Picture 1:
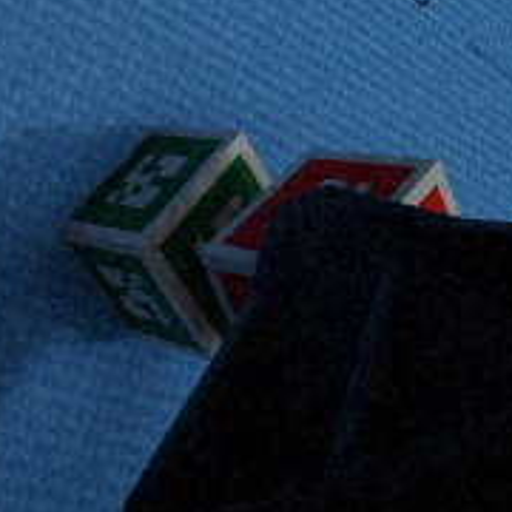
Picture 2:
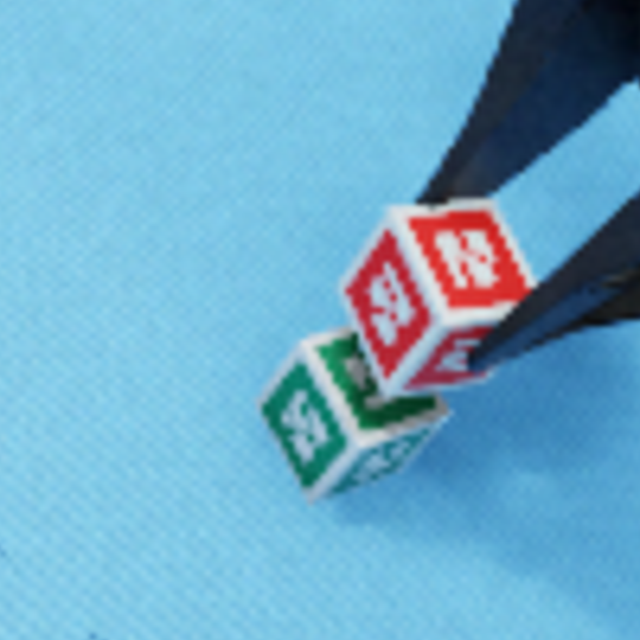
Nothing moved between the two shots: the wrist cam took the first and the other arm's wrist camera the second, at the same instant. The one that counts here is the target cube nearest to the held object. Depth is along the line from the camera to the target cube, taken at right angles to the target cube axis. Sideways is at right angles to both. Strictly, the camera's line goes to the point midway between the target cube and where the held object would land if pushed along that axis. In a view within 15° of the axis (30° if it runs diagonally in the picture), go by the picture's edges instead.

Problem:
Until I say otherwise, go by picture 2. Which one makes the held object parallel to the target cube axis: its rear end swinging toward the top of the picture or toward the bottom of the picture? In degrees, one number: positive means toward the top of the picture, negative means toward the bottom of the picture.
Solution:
-1
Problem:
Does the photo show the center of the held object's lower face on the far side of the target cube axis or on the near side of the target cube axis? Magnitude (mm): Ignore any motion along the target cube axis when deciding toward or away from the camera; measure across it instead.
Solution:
far side, 2.3 mm
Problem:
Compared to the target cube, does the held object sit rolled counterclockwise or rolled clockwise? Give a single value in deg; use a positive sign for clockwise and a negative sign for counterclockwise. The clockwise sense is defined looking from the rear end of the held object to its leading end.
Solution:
9
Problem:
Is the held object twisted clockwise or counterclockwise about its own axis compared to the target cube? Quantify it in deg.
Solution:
clockwise, 9°
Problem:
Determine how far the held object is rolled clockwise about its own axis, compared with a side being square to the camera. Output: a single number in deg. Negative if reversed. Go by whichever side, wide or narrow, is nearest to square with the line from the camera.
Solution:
33
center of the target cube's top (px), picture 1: (232, 245)
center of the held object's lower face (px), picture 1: (287, 268)
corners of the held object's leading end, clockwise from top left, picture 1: (196, 252), (309, 147), (364, 282), (263, 400)
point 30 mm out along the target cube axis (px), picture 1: (336, 265)
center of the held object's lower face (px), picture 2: (411, 334)
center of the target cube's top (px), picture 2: (377, 377)
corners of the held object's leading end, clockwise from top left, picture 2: (334, 286), (435, 273), (486, 382), (384, 399)
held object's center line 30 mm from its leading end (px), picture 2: (465, 265)
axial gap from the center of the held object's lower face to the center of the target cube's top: 17.8 mm
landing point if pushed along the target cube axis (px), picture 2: (381, 372)
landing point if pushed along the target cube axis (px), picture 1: (228, 256)
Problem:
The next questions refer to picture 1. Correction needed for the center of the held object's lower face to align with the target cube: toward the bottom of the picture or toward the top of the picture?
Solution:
up
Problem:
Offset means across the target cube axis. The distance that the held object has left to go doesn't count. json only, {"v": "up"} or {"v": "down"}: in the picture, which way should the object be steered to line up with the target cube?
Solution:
{"v": "up"}
